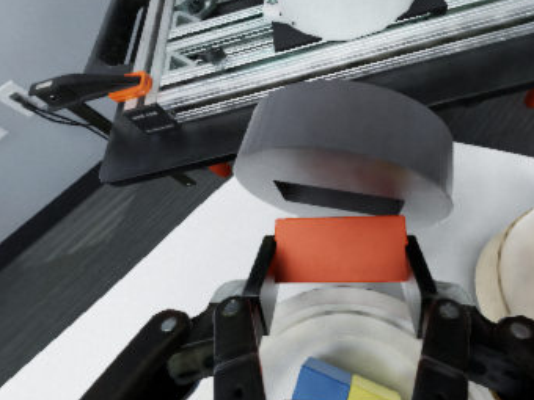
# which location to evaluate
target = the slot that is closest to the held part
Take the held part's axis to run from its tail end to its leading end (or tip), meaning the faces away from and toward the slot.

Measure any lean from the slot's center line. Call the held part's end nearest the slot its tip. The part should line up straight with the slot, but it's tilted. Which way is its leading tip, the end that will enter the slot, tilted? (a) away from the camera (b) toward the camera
b
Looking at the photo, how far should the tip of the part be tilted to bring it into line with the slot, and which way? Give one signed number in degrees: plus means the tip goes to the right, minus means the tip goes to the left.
12.0°
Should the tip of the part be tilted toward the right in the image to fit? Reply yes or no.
yes
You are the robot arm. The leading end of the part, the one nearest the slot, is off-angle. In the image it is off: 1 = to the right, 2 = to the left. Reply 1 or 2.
2
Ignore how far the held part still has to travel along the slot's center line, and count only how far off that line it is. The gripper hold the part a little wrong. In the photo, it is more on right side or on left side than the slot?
Right side
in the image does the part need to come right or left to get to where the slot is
left
